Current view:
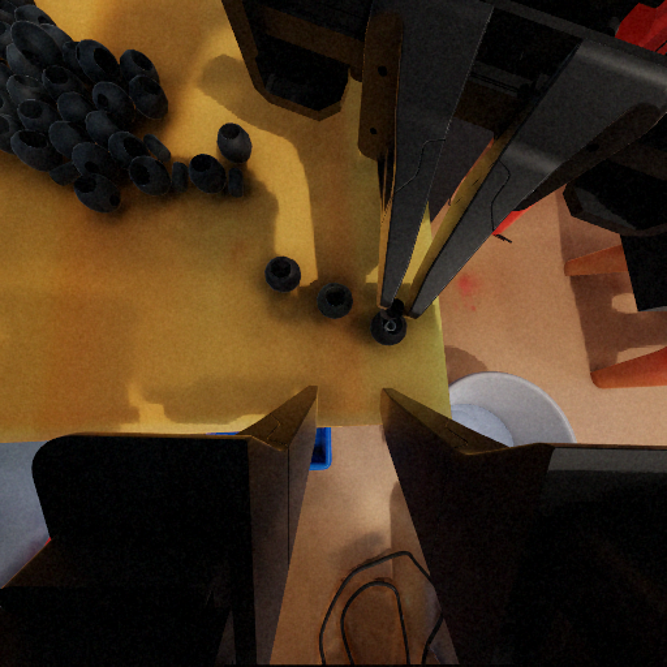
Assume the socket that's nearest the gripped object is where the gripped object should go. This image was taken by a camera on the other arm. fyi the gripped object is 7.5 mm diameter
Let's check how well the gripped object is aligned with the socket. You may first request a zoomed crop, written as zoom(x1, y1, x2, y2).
zoom(300, 250, 440, 390)
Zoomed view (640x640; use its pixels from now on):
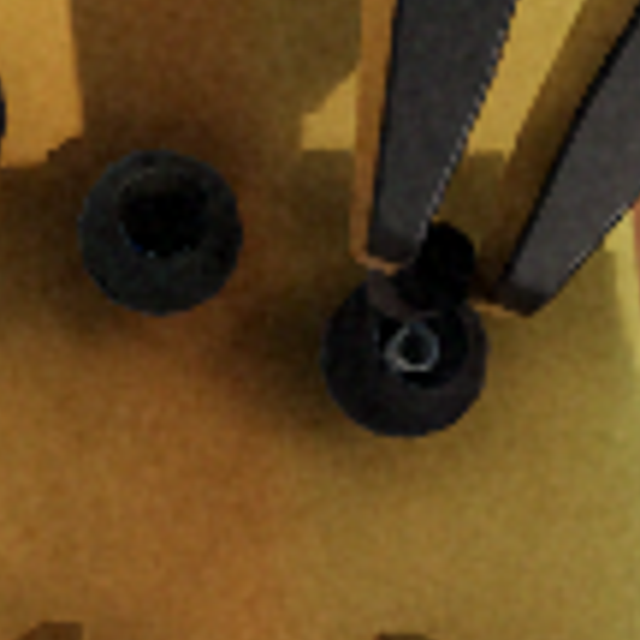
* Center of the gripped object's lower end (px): [405, 280]
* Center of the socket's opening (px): [421, 341]
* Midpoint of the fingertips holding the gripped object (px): [442, 290]
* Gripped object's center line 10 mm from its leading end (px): [427, 270]
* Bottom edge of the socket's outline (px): [423, 386]
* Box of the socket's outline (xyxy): [377, 297, 465, 386]
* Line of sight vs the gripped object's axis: 12°
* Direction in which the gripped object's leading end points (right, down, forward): [0.03, 0.00, 1.00]
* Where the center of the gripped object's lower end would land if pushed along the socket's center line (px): [380, 303]
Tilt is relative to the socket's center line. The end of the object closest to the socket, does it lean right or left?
It leans right.
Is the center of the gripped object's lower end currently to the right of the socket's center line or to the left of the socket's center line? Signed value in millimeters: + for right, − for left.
-4
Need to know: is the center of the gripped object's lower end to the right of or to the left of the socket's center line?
Left
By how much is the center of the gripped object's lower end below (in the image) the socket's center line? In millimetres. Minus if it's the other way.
-4
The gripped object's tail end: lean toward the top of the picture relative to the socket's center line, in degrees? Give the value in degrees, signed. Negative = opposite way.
-10
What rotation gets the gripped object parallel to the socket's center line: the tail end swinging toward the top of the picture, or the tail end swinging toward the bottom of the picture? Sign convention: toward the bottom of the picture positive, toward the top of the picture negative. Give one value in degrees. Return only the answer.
-10
